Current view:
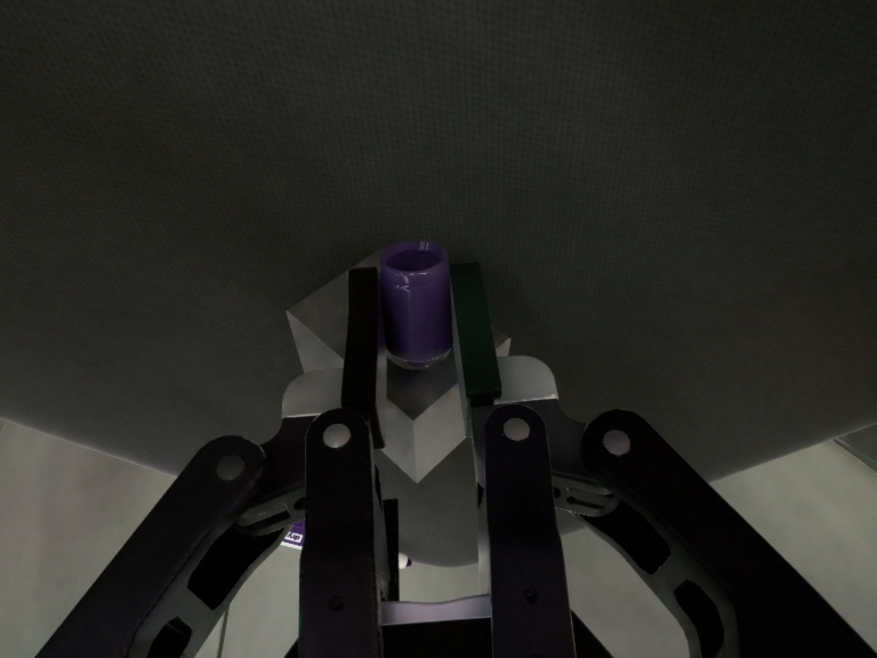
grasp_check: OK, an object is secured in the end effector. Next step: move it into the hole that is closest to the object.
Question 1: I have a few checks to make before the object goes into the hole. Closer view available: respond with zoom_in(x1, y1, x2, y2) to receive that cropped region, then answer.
zoom_in(290, 220, 520, 450)
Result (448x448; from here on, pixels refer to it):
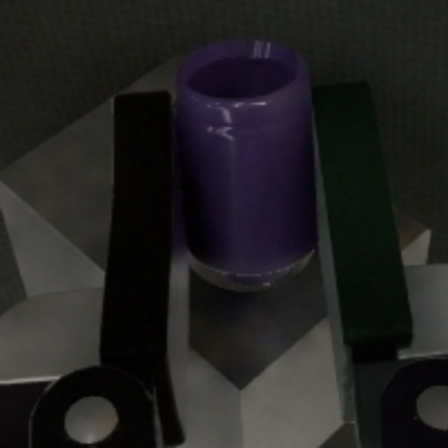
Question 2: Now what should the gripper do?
Swing the object's back end 14° closer to the camera, pivoting on its leading end. Move the object 0.8 mm left and 7.5 mm farther from the camera. Then slide it straight in.
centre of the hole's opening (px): [248, 236]
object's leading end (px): [255, 264]
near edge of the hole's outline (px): [250, 291]
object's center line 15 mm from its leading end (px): [248, 171]
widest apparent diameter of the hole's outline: 134 px
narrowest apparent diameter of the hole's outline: 105 px
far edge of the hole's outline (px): [246, 186]
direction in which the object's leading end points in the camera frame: [0.04, 0.80, 0.59]
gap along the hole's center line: 3.5 mm
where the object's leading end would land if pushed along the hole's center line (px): [255, 280]
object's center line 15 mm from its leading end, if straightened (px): [252, 191]
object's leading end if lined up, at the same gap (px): [248, 221]
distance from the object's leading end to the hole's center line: 7.5 mm
